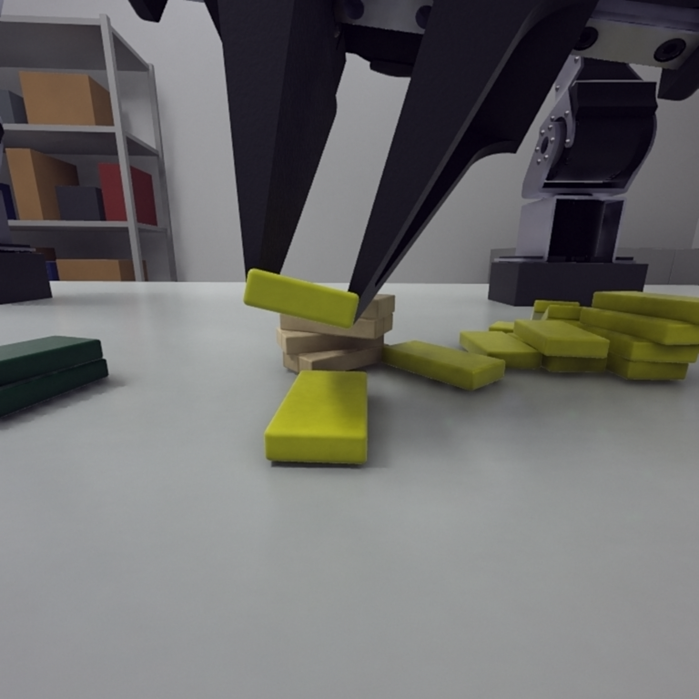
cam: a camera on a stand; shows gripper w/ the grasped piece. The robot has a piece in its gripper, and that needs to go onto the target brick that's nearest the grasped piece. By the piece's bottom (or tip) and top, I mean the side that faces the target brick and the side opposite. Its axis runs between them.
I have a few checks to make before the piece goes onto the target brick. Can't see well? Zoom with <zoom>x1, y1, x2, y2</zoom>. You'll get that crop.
<zoom>130, 210, 420, 500</zoom>
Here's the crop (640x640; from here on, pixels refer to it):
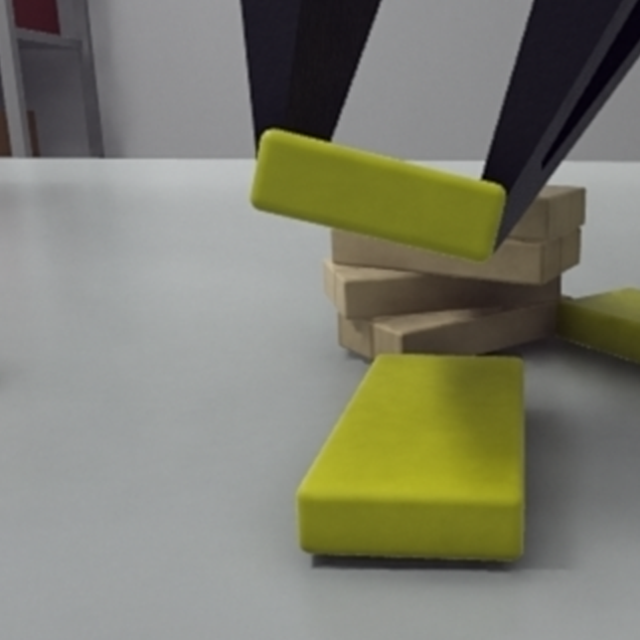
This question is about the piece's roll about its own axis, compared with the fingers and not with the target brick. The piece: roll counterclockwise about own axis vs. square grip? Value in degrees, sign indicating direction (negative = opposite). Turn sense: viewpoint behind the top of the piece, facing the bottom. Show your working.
Across its bottom, its midline runs from (290, 204) to (477, 249)
Square in the fingers, that would run from (296, 204) to (476, 250)
So it's rolled about 12° counterclockwise
Final answer: 12
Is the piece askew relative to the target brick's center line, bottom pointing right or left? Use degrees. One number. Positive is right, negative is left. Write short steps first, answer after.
Bottom at (385, 227)
10 mm back along its center line: (405, 138)
If it were straight, that would be at (383, 135)
The difference has a component of 21.8 px right
At about 9.19 px/mm, that's 21.8 / 9.19 = 2.4 mm
Its top leans asin(2.4 / 10) = 14° that way, so its bottom points left
Final answer: -14
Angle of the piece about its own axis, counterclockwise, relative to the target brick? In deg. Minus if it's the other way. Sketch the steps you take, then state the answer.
Across its bottom, its midline runs from (290, 204) to (477, 249)
Matched to the target brick, that would run from (293, 204) to (477, 249)
So it's rolled about 7° counterclockwise
Final answer: 7
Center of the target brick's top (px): (430, 408)
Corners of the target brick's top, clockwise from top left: (375, 352), (526, 356), (518, 496), (283, 486)
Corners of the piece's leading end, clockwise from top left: (244, 208), (319, 202), (470, 238), (490, 266)
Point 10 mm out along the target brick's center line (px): (429, 325)
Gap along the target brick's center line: 21.2 mm
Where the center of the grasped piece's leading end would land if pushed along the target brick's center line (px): (389, 404)
